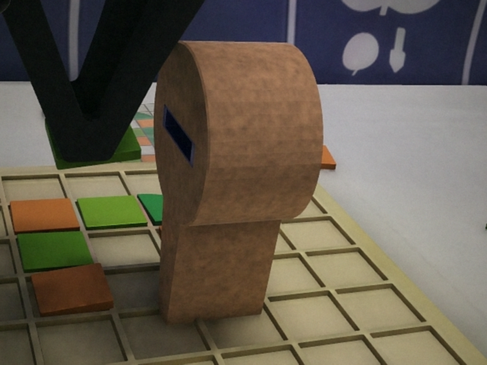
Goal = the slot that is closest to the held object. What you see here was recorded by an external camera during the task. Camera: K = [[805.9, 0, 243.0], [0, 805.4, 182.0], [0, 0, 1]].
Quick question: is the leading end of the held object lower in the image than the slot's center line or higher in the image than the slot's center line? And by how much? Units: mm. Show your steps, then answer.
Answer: Leading end at (132, 133), slot at (177, 134)
Gap along the axis ≈ 14.5 mm
Pushed straight in, it lands at (175, 132)
Its miss has a component of 2.3 px toward the top of the picture
Scale that way ≈ 3.04 px/mm
Offset = 2.3 / 3.04 = 0.8 mm
Answer: higher, 0.8 mm

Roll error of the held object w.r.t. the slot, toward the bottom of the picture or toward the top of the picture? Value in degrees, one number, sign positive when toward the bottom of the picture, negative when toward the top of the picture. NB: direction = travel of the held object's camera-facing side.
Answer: +7

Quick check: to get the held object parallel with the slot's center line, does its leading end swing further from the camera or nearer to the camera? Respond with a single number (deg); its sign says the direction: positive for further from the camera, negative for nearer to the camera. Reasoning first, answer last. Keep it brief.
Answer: Leading end at (132, 133)
20 mm back along its center line: (70, 140)
If it were straight, that would be at (70, 134)
The difference has a component of 0.5 px further from the camera
At about 0.54 px/mm, that's 0.5 / 0.54 = 0.9 mm
Its tail end leans asin(0.9 / 20) = 3° that way, so its leading end points nearer to the camera
Answer: +3

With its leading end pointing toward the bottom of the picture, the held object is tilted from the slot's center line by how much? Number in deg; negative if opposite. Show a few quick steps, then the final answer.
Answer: Leading end at (132, 133)
20 mm back along its center line: (70, 140)
If it were straight, that would be at (70, 134)
The difference has a component of 5.2 px toward the bottom of the picture
At about 3.17 px/mm, that's 5.2 / 3.17 = 1.6 mm
Its tail end leans asin(1.6 / 20) = 5° that way, so its leading end points toward the top of the picture
Answer: -5

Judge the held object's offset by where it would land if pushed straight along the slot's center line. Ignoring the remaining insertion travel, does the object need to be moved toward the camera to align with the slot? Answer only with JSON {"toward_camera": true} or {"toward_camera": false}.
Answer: {"toward_camera": true}

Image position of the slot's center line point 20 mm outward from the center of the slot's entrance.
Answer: (117, 136)

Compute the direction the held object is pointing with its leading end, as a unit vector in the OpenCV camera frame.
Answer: [0.94, -0.13, 0.31]

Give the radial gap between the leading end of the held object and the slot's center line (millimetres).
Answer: 2.9 mm
